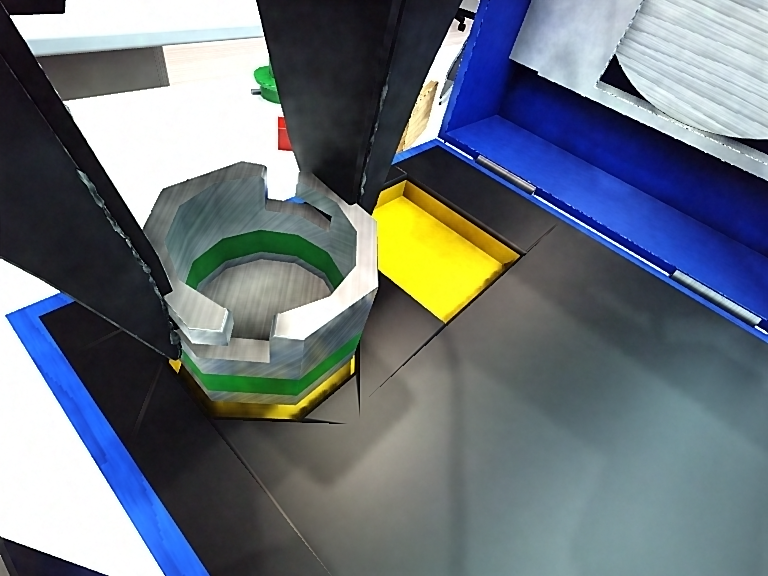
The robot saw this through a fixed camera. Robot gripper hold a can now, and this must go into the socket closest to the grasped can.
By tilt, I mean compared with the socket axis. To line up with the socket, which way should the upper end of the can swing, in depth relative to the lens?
Away from the lens

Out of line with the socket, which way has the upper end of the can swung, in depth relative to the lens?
Toward the lens
